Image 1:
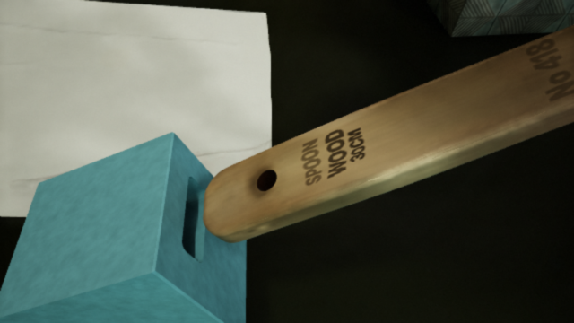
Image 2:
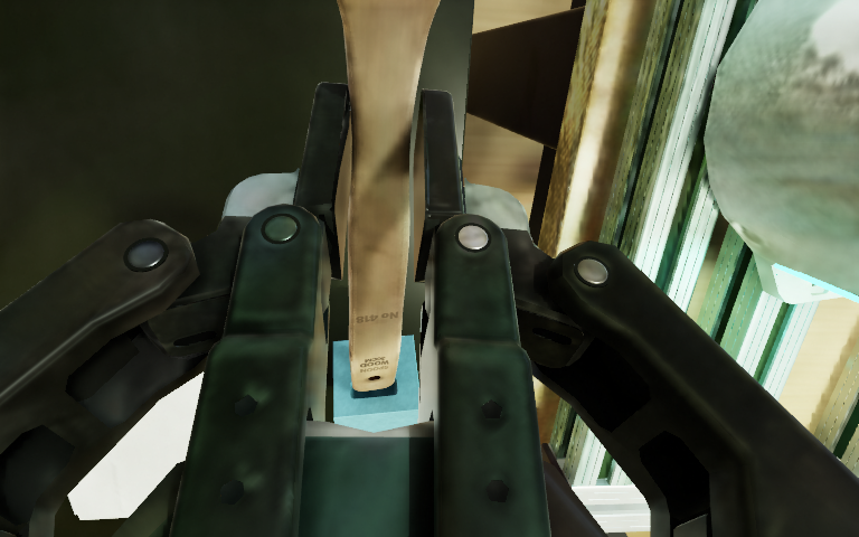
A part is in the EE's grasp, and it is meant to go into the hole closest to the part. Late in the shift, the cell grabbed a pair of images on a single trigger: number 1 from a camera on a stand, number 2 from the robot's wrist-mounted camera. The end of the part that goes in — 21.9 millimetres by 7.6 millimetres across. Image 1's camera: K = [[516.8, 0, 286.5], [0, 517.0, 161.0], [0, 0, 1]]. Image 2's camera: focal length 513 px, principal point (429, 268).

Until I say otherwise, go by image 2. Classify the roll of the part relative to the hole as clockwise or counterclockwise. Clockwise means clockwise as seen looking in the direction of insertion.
Counterclockwise
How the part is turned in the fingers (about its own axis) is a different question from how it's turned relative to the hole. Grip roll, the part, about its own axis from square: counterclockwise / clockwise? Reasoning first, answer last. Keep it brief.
Across its leading end, its midline runs from (360, 386) to (385, 382)
Square in the fingers, that would run from (360, 384) to (385, 384)
So it's rolled about 10° counterclockwise
=> Counterclockwise
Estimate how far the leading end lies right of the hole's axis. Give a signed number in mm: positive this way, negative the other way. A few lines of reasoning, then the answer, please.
Leading end at (372, 384), hole at (373, 388)
Gap along the axis ≈ 4.2 mm
Pushed straight in, it lands at (373, 387)
Its miss has a component of 0.8 px left
Scale that way ≈ 1.91 px/mm
Offset = 0.8 / 1.91 = 0.4 mm
=> -0.4
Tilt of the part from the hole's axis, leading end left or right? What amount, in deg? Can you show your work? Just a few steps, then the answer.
Leading end at (372, 384)
50 mm back along its center line: (374, 349)
If it were straight, that would be at (368, 335)
The difference has a component of 4.6 px right
At about 2.28 px/mm, that's 4.6 / 2.28 = 2.0 mm
Its tail end leans asin(2.0 / 50) = 2° that way, so its leading end points left
=> Left, 2 deg
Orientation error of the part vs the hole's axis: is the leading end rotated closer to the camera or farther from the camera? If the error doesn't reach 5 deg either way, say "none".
Farther
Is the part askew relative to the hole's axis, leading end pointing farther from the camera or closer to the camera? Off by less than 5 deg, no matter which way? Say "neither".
Farther
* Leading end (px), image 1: (209, 213)
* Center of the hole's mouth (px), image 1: (195, 217)
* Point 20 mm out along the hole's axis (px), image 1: (260, 197)
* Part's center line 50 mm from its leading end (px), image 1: (375, 147)
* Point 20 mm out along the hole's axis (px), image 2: (372, 370)
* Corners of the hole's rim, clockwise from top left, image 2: (350, 381), (396, 376), (398, 395), (350, 399)
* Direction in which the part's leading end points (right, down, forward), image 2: [-0.11, 0.50, 0.86]
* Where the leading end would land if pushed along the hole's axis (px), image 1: (196, 217)
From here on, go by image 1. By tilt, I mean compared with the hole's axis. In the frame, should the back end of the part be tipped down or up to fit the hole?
down
